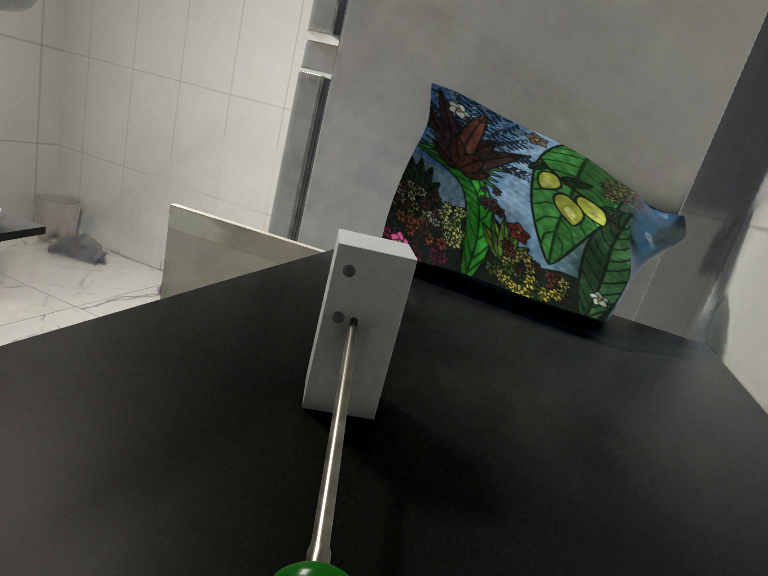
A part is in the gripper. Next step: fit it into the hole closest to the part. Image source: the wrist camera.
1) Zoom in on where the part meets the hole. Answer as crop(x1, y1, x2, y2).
crop(300, 290, 400, 390)
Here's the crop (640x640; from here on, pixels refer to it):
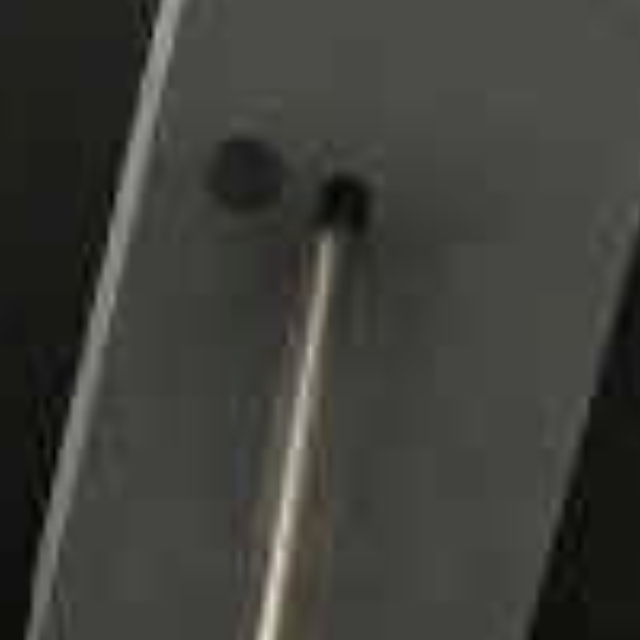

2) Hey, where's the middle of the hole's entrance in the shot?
(245, 174)

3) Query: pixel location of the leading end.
(347, 177)

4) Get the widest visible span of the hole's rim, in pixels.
82

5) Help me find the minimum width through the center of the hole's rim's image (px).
76

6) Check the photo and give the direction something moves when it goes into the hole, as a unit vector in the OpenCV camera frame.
[-0.09, -0.31, 0.95]

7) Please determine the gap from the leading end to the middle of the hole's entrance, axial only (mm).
2.2

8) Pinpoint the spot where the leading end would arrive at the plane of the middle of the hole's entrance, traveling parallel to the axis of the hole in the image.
(346, 168)

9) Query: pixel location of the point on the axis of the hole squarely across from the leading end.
(245, 184)

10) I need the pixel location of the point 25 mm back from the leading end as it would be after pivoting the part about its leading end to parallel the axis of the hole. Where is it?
(356, 298)

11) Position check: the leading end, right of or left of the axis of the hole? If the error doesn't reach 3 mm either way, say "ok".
right

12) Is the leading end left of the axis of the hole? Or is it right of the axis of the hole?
right

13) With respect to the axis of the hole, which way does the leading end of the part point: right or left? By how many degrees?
6 deg right

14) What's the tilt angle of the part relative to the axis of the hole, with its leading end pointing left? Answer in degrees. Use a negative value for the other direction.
-6

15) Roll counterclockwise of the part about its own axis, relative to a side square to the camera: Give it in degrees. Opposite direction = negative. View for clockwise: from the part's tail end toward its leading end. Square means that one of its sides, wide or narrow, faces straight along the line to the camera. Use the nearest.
-3

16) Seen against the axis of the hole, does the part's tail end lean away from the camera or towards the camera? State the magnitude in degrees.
6 deg away

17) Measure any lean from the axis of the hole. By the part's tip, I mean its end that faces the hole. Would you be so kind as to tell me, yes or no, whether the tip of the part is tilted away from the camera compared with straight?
No

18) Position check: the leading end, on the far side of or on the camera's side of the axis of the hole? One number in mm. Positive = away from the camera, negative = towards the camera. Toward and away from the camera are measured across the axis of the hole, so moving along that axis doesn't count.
-0.2
